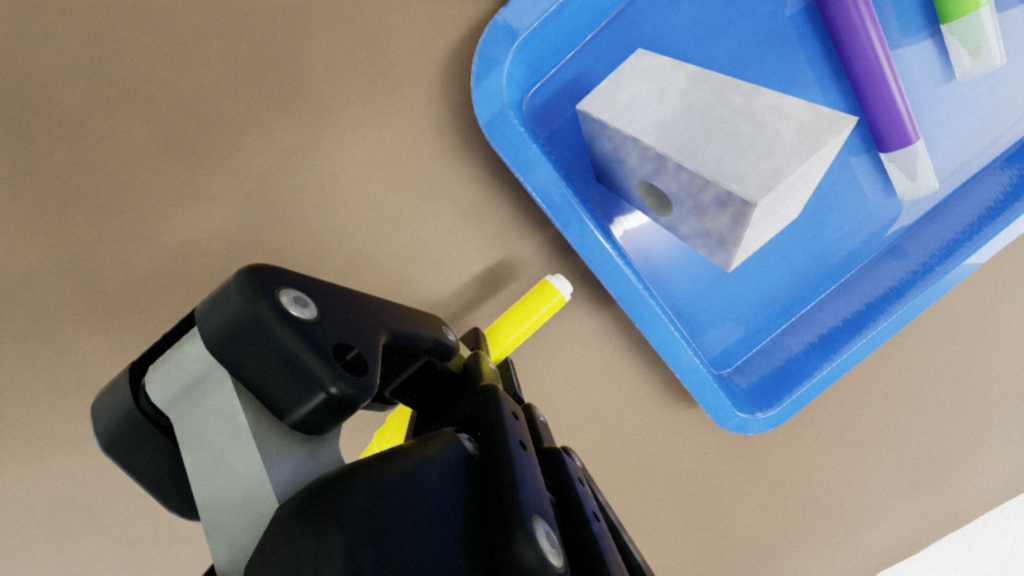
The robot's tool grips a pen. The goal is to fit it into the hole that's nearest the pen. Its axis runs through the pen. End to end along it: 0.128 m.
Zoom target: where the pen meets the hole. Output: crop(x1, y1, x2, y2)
crop(440, 60, 760, 380)
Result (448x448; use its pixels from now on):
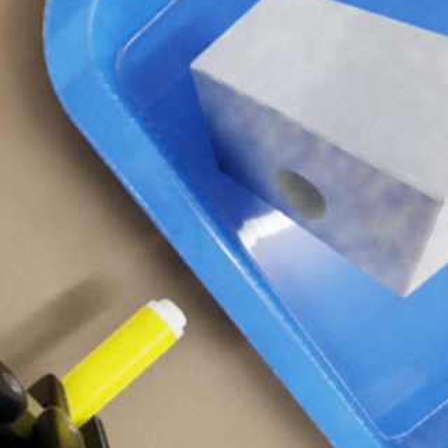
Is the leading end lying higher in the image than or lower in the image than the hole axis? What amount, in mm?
lower, 2.1 mm
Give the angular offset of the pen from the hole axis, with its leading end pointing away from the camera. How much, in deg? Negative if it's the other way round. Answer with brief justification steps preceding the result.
If it were straight, the pen would be seen about 86° from end-on
It's seen about 79° from end-on
Its tail end leans 86 - 79 = 7° toward the camera, so its leading end points away from the camera
So: 7
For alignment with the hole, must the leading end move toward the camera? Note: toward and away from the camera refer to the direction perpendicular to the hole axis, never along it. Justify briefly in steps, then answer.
Leading end at [176, 309], hole at [300, 195]
Gap along the axis ≈ 49.2 mm
Pushed straight in, it lands at [294, 208]
Its miss has a component of 12.9 px away from the camera
Scale that way ≈ 1.42 px/mm
Offset = 12.9 / 1.42 = 9.1 mm
So: yes
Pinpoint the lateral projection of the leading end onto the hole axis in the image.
[174, 303]
